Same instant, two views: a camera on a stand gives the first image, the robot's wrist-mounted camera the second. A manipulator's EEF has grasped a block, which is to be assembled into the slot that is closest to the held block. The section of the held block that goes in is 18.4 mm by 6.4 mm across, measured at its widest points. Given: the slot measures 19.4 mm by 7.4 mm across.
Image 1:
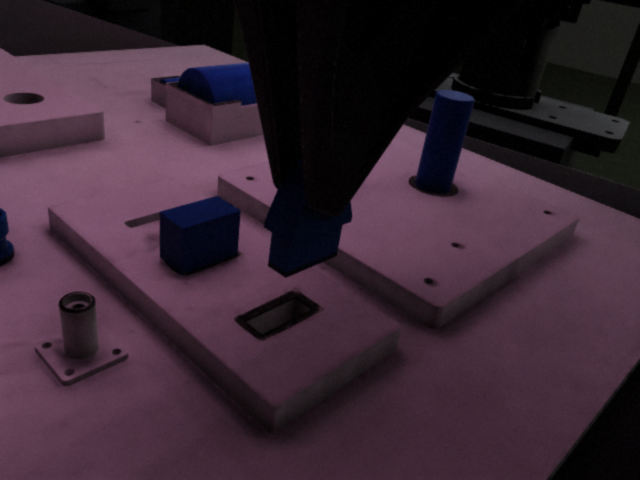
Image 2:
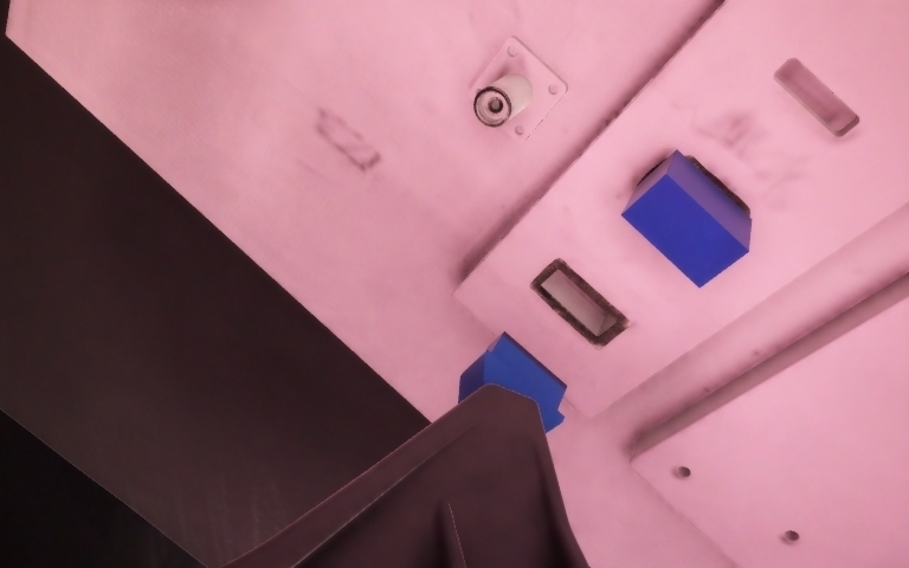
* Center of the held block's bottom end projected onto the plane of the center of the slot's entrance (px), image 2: [554, 316]
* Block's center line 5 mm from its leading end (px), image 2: [520, 379]
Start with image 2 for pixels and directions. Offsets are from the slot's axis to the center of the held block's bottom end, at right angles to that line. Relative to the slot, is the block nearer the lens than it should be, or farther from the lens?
Farther
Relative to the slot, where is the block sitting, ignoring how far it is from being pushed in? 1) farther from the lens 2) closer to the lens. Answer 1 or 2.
1
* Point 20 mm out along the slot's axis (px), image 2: [555, 348]
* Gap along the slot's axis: 22 mm
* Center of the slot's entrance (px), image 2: [578, 304]
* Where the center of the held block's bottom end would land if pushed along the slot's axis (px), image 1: [293, 329]
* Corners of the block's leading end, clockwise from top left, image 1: [267, 265], [319, 245], [336, 255], [285, 277]
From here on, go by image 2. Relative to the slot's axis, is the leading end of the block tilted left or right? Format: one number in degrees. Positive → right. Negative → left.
-1
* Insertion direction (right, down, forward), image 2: [0.40, -0.45, 0.80]
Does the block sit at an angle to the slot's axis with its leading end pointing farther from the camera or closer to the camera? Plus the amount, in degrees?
0 degrees
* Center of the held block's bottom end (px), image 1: [303, 260]
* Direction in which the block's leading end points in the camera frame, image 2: [0.38, -0.47, 0.80]
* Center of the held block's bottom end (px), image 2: [527, 366]
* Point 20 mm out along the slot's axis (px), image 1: [286, 253]
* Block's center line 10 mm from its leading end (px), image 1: [308, 225]
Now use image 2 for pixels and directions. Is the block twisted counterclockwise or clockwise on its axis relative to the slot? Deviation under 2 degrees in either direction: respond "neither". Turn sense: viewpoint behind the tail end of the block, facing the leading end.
neither
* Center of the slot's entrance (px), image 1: [279, 314]
